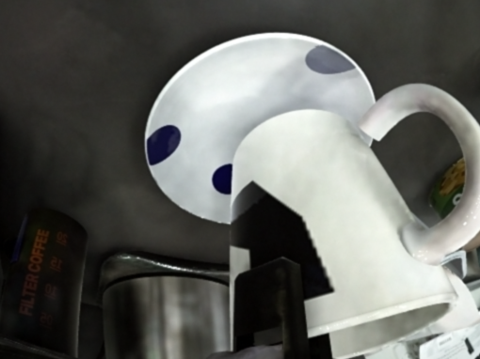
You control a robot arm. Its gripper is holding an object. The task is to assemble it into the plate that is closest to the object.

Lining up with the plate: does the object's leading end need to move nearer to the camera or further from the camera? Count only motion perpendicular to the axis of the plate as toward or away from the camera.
nearer
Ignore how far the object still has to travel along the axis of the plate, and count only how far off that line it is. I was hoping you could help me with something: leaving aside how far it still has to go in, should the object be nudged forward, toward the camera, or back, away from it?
forward
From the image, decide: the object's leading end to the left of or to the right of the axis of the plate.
right
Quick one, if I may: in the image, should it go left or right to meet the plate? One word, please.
left
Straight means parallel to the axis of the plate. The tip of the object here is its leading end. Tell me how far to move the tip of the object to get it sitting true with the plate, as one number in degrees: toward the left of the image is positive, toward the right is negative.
6°
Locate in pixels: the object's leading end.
[299, 162]
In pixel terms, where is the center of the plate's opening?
[268, 152]
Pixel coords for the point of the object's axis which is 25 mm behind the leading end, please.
[308, 195]
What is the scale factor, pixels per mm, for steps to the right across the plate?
1.7
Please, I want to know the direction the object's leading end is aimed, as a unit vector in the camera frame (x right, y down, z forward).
[-0.14, -0.59, 0.80]
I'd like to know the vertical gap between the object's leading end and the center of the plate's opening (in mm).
6.7
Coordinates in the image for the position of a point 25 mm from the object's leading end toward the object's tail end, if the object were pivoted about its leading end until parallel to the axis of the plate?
[313, 193]
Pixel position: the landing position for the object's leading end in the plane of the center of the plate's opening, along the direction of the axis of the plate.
[296, 155]
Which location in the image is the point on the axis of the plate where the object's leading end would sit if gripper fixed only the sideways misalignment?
[271, 159]
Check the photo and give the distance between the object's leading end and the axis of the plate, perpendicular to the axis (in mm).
17.8
